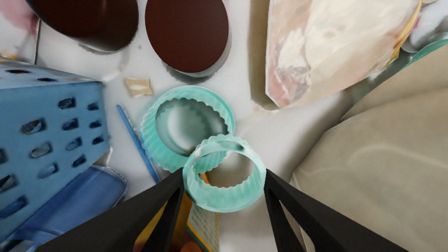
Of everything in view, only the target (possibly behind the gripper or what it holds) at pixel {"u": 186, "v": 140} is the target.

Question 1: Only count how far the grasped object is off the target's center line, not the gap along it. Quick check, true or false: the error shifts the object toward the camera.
False

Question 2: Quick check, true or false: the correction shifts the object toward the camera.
True

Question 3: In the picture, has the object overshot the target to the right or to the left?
It has overshot to the right.

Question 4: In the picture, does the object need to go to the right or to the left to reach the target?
It needs to go to the left.
